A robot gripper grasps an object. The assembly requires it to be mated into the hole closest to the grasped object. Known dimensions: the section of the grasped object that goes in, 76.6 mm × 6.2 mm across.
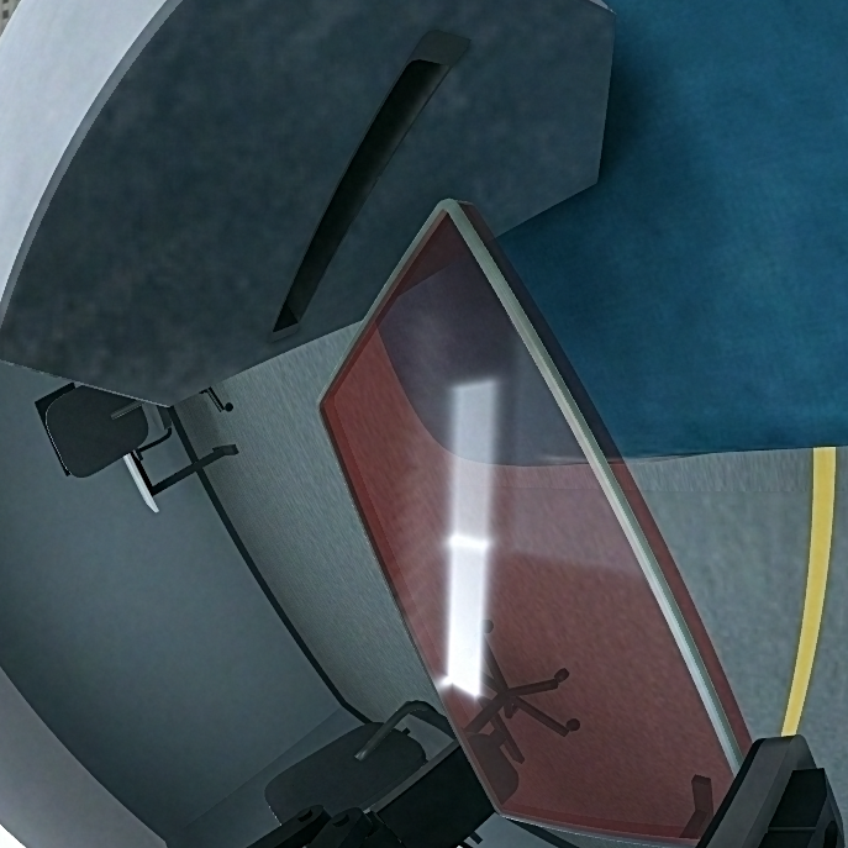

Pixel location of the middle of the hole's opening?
[334, 226]
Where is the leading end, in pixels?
[371, 319]
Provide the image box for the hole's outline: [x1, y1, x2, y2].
[271, 58, 452, 333]
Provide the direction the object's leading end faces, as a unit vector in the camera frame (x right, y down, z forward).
[-0.42, -0.88, 0.21]
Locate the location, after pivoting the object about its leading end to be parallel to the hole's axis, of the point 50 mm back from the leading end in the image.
[495, 509]
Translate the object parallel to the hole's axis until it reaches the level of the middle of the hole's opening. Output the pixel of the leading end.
[339, 269]
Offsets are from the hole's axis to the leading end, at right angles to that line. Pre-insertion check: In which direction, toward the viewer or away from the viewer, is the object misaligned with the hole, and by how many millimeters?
Away from the viewer, 20 mm
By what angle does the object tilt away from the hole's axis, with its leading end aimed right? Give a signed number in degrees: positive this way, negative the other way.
+8
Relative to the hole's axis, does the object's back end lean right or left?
Left
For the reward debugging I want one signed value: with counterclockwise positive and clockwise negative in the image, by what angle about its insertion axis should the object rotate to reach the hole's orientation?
3°
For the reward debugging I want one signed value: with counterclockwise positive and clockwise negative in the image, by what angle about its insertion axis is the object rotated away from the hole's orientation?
-3°
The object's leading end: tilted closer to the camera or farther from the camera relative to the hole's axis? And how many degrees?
Farther, 14°
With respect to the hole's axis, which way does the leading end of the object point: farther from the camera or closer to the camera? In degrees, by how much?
Farther, 14°
